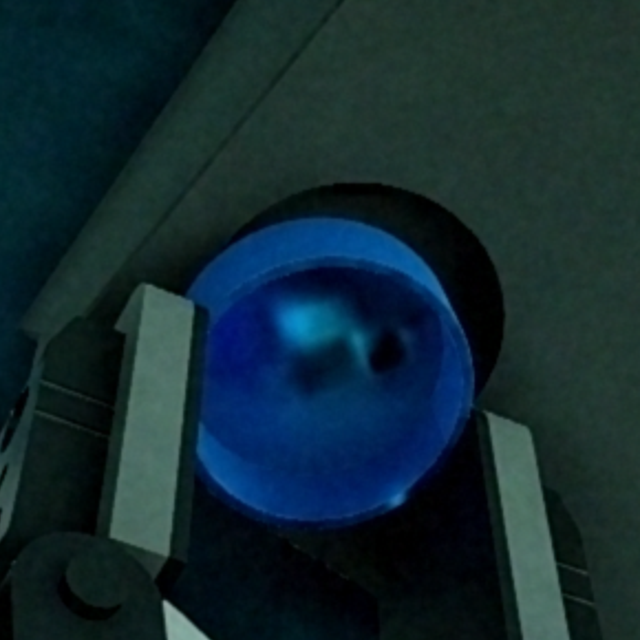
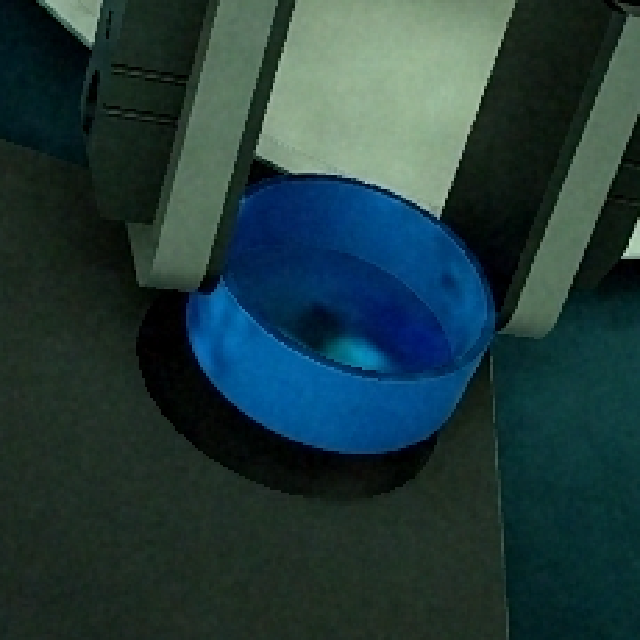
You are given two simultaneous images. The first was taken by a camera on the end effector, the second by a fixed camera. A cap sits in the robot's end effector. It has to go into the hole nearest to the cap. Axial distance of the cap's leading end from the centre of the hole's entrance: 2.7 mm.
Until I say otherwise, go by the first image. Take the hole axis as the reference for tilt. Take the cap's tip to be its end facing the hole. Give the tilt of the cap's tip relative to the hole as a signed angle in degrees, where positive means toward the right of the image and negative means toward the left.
-5°

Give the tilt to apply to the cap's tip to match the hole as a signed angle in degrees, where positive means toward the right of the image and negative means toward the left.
+5°

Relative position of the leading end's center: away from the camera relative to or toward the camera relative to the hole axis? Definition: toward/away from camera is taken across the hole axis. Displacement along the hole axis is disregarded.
away

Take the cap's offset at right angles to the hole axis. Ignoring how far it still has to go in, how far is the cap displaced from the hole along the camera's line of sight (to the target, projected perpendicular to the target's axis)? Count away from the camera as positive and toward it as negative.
+1 mm
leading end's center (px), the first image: [313, 350]
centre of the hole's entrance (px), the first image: [352, 325]
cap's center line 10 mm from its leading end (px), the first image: [325, 393]
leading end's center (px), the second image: [326, 343]
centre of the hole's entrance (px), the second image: [292, 378]
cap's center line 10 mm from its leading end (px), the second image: [356, 275]
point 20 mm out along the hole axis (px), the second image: [362, 231]
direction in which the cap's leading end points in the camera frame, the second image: [-0.35, 0.73, 0.59]
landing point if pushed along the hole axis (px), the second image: [317, 362]
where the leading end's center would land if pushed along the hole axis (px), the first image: [311, 339]

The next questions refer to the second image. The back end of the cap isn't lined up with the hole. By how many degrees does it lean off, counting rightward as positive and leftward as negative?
-2°

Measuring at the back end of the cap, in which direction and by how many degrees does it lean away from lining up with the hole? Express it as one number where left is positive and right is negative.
+2°

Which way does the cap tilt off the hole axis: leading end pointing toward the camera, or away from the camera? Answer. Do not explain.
away

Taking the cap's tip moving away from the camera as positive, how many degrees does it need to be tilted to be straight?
-5°
